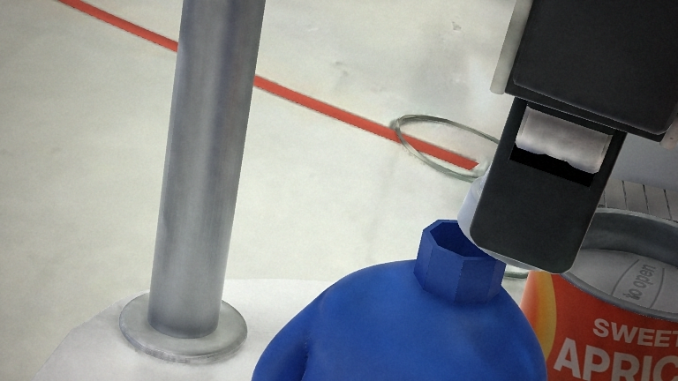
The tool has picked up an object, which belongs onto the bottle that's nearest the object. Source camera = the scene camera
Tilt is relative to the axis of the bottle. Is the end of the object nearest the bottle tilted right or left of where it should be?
left

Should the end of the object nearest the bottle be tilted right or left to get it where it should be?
right

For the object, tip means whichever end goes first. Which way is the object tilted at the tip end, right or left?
Left

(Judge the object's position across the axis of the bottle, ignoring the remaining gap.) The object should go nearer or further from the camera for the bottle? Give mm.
Further, 2.0 mm.

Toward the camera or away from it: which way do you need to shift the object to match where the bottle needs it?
Away

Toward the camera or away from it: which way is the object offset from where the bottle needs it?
Toward

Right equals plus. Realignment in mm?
-8.8 mm

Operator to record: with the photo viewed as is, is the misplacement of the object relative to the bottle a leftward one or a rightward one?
Rightward
